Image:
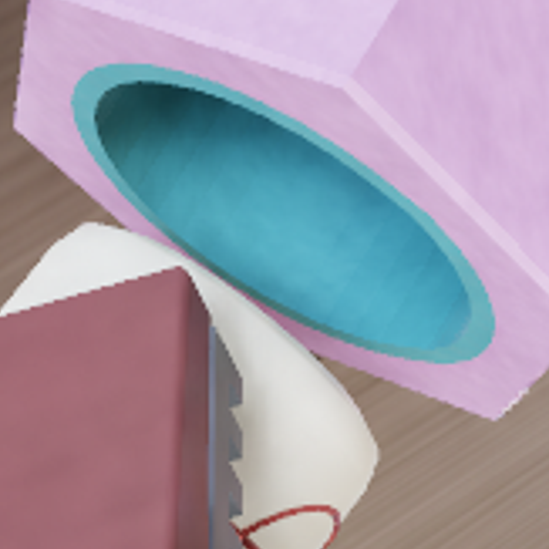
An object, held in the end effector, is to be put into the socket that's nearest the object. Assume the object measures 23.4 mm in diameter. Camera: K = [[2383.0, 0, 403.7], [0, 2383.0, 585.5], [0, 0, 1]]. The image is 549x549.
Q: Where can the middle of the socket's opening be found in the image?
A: (281, 222)

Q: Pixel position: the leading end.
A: (238, 332)

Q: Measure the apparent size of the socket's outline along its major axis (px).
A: 434

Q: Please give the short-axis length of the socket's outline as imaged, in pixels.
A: 155

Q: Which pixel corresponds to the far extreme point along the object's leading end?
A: (222, 362)

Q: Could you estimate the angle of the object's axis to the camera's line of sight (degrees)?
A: 79

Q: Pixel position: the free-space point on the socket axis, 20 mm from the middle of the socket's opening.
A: (102, 512)

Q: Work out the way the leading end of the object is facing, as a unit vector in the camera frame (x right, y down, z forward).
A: [0.60, -0.79, 0.15]

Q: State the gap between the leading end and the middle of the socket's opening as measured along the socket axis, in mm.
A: 4.9

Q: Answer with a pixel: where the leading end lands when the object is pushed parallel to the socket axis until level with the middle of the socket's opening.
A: (279, 266)

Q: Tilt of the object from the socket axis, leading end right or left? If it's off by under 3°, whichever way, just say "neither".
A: Right

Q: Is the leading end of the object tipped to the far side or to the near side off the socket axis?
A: Near side

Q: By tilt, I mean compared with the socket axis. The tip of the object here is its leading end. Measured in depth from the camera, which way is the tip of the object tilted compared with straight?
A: Toward the camera

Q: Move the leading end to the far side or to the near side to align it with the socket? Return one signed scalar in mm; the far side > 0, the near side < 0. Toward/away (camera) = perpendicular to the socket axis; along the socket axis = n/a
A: -6.3

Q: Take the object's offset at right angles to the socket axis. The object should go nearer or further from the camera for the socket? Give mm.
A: Nearer, 6.3 mm.
